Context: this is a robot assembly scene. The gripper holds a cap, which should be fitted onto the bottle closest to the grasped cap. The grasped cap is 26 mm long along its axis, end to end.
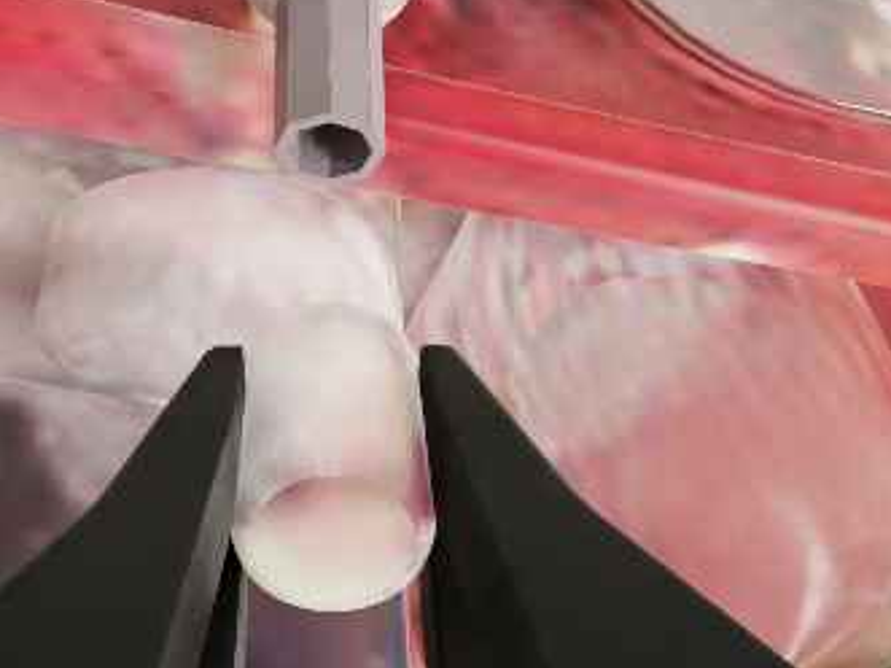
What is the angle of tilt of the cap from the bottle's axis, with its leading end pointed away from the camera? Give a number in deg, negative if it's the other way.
+28
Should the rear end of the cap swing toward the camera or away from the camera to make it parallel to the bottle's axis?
away
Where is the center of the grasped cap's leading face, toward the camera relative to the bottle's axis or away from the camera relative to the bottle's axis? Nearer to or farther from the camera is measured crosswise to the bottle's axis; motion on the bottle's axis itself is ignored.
toward
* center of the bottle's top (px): (329, 151)
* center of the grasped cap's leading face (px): (334, 371)
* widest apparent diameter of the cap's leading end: 170 px
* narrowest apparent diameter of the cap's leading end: 144 px
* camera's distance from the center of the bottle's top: 14.6 cm
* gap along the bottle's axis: 31.9 mm
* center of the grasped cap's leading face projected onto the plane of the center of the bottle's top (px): (331, 121)
